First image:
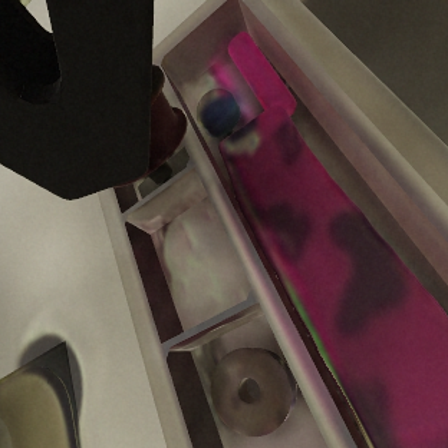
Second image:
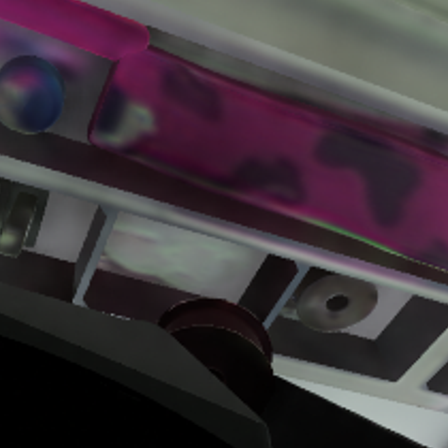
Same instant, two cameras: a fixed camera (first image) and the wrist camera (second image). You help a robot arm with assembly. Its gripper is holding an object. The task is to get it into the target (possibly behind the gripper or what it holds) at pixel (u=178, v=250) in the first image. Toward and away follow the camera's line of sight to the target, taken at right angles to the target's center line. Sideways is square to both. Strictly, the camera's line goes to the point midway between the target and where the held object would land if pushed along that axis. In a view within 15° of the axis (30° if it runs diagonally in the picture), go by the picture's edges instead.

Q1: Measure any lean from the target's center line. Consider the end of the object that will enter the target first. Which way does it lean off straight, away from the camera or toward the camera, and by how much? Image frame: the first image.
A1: Toward the camera, 10.8°
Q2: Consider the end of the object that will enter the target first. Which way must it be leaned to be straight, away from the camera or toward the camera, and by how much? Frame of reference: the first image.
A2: Away from the camera, 10.8°
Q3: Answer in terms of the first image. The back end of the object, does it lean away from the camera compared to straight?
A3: Yes
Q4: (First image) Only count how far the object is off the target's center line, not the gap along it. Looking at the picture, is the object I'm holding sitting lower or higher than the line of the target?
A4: higher
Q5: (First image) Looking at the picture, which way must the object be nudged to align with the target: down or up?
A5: Down
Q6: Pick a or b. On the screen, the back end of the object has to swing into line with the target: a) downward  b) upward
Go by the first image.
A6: a
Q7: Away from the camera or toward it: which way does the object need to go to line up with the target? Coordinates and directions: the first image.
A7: away
